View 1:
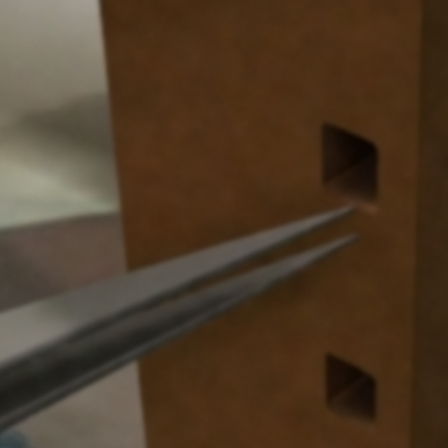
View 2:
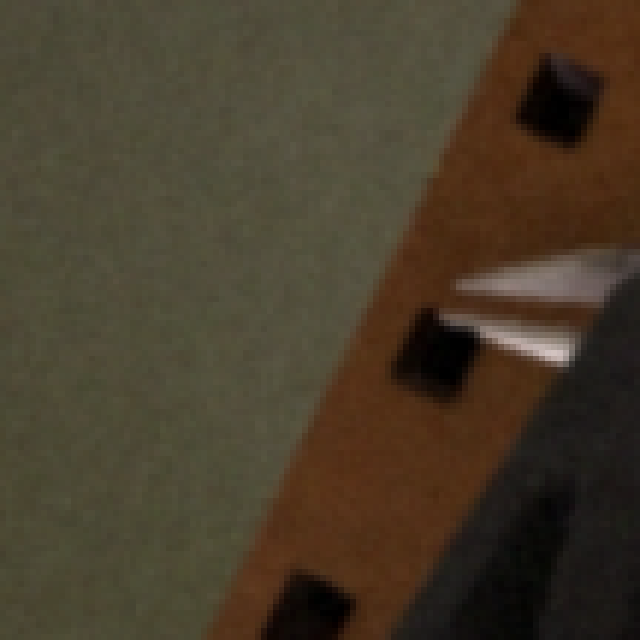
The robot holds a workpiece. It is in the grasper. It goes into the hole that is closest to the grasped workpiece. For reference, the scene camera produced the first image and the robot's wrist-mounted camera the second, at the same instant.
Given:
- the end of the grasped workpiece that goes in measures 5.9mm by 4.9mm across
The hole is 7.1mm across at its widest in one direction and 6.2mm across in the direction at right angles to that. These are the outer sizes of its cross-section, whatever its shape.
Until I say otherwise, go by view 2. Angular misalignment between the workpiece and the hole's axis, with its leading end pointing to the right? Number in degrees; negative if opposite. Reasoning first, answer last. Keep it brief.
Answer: Leading end at (447,301)
30 mm back along its center line: (570,314)
If it were straight, that would be at (404,295)
The difference has a component of 164.4 px to the right
At about 14.21 px/mm, that's 164.4 / 14.21 = 11.6 mm
Its back end leans asin(11.6 / 30) = 23° that way, so its leading end points to the left
Final answer: -23

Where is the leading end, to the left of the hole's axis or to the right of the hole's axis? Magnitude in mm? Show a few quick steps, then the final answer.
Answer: Leading end at (447,301), hole at (435,356)
Gap along the axis ≈ 0.6 mm
Pushed straight in, it lands at (448,301)
Its miss has a component of 11.6 px to the right
Scale that way ≈ 11.6 px/mm
Offset = 11.6 / 11.6 = 1.0 mm
Final answer: 1.0 mm right

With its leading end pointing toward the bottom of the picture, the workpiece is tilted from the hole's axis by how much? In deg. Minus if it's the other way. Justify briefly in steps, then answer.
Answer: Leading end at (447,301)
30 mm back along its center line: (570,314)
If it were straight, that would be at (404,295)
The difference has a component of 19.2 px toward the bottom of the picture
At about 14.31 px/mm, that's 19.2 / 14.31 = 1.3 mm
Its back end leans asin(1.3 / 30) = 2° that way, so its leading end points toward the top of the picture
Final answer: -2

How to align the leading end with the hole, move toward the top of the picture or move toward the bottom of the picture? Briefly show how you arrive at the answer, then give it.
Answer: Leading end at (447,301), hole at (435,356)
Gap along the axis ≈ 0.6 mm
Pushed straight in, it lands at (448,301)
Its miss has a component of 54.8 px toward the top of the picture
Scale that way ≈ 11.7 px/mm
Offset = 54.8 / 11.7 = 4.7 mm
Final answer: down

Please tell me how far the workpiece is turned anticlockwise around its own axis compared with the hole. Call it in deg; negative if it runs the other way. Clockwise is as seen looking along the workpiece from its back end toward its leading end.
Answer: 1
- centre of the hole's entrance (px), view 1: (349,168)
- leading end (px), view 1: (355,222)
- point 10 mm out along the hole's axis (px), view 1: (269,218)
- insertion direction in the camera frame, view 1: [0.63, -0.46, 0.63]
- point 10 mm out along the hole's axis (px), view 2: (422,358)
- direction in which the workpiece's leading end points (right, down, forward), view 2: [-0.38, 0.07, 0.92]
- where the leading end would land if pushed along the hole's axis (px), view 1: (359,219)

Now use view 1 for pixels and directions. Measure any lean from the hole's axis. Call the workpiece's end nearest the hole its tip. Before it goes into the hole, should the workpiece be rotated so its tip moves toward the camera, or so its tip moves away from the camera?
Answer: It should be rotated so its tip moves away from the camera.

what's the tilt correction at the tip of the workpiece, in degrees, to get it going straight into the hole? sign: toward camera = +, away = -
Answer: -21°
